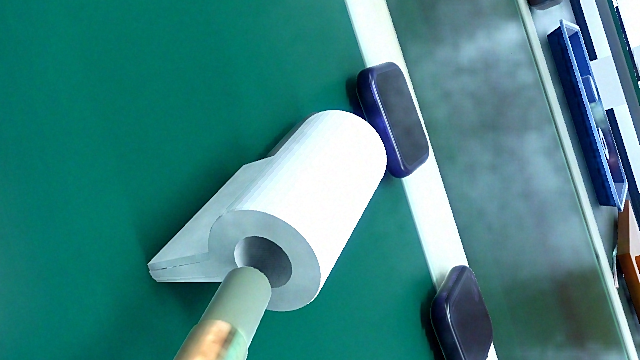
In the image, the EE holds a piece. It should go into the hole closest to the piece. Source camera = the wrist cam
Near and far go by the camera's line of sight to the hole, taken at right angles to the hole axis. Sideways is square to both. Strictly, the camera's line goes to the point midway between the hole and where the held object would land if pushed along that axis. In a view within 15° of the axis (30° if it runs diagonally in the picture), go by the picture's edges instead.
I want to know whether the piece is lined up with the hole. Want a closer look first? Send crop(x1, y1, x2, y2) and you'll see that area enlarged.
crop(120, 150, 330, 360)
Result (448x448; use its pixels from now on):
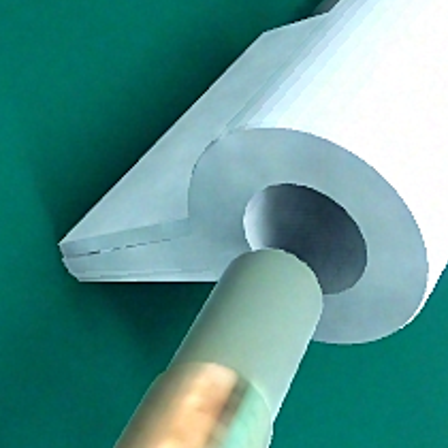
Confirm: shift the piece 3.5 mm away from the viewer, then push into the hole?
No. That move goes the wrong way. Tilt the piece's back end 5° to the left and 9° away from the viewer, pivoting on its leading end. Move the piece 3.5 mm toward the viewer. Then slide it straight in.
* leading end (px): [276, 286]
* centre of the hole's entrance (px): [304, 240]
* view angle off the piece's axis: 39°
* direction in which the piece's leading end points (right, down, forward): [0.19, -0.42, 0.89]
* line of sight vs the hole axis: 46°
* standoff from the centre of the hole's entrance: 3.5 mm
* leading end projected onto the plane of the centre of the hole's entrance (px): [292, 263]
